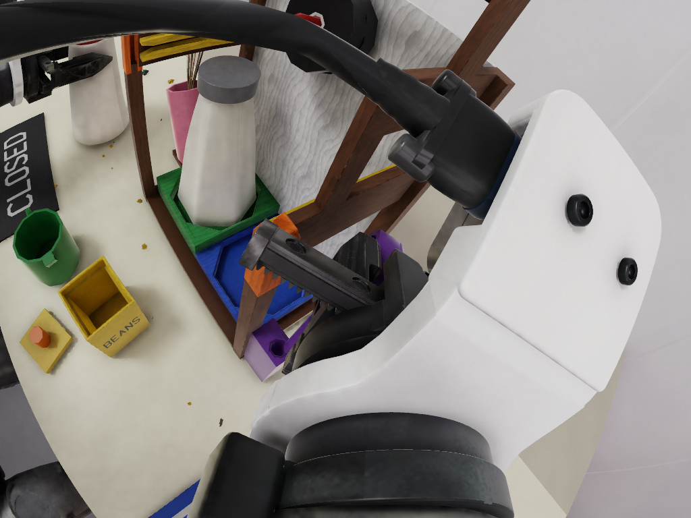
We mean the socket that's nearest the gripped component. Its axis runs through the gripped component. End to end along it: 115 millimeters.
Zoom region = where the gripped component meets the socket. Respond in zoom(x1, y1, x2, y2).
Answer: zoom(230, 300, 330, 400)
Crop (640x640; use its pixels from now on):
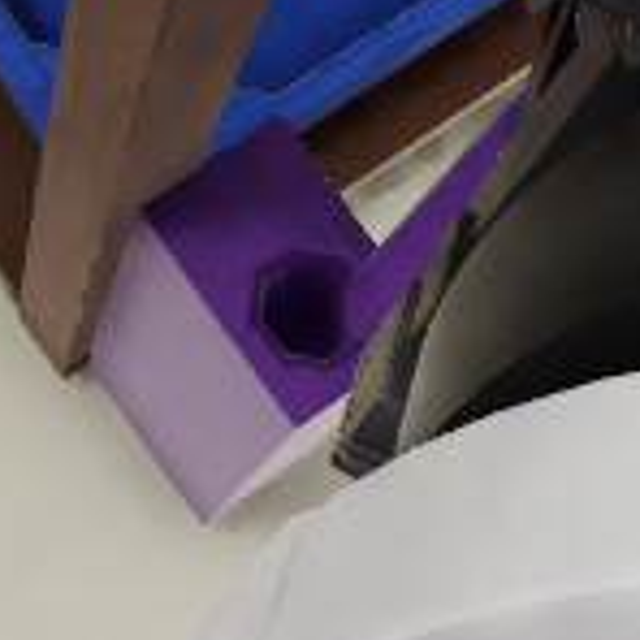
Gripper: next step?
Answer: Tilt the gripped component's rear end 11.7° to the left and 14.3° toward the bottom of the picture, pivoting on its lower end. Move the gripped component 6.3 mm to the left and 1.3 mm toward the top of the picture. Then push it straight in.
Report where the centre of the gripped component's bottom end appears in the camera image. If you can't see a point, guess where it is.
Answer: (375, 317)
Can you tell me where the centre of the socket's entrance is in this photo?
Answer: (314, 305)
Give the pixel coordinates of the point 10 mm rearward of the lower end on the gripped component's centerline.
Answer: (412, 278)
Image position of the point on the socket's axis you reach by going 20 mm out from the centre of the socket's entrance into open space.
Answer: (346, 263)
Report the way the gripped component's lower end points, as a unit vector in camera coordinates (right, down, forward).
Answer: [-0.51, 0.61, 0.60]
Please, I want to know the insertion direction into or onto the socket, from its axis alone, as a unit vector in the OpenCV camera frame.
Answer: [-0.34, 0.45, 0.82]
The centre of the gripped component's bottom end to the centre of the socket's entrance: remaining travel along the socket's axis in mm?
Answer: 2.8 mm
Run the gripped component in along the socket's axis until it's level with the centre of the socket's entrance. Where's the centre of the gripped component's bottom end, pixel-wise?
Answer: (370, 323)
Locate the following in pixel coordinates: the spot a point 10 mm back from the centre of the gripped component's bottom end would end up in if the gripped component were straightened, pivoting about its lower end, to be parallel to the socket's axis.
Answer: (392, 298)
